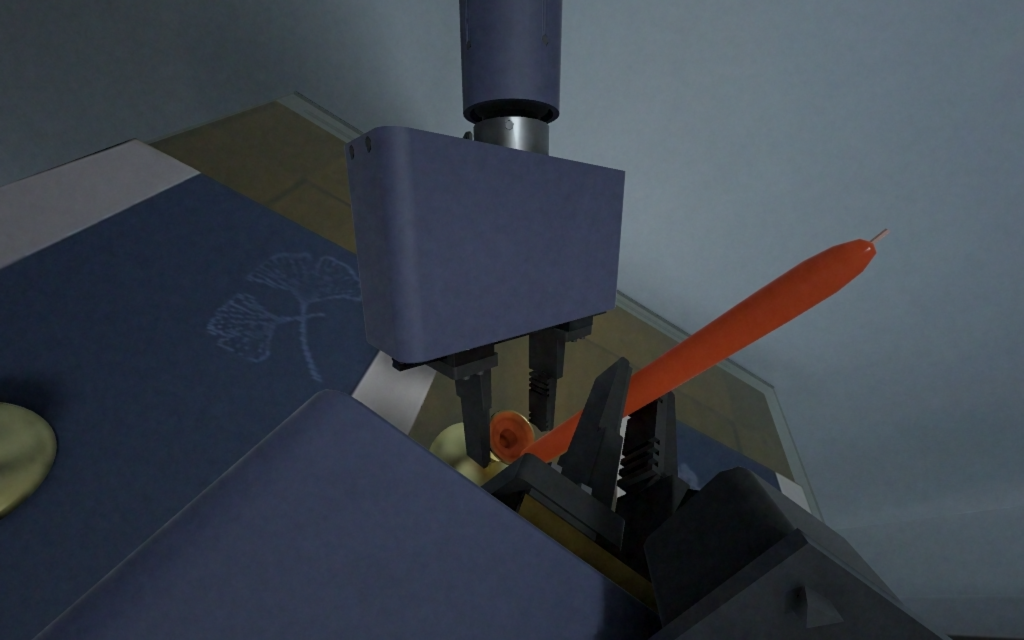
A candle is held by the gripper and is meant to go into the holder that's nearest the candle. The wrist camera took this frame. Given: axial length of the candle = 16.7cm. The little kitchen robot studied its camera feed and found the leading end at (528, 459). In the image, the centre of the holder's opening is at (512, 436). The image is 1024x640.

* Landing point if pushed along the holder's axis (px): (512, 468)
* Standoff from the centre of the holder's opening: 19 mm
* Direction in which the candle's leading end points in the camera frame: [-0.42, 0.57, 0.70]
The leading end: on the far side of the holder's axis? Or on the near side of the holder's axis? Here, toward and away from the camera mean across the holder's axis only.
Near side
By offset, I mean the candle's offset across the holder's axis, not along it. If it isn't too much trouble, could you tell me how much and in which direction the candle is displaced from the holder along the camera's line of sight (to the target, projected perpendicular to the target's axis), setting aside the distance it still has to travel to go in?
11 mm toward the camera
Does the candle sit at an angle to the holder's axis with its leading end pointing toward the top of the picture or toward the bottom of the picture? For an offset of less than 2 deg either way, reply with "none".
none
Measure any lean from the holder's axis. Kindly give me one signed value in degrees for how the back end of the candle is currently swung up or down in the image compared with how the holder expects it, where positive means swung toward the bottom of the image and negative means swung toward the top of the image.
-2°
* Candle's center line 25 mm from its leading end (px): (551, 445)
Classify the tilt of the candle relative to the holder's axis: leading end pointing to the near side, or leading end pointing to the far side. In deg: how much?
2 deg to the far side
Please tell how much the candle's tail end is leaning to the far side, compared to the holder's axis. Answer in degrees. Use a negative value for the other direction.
-2
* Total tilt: 3 deg
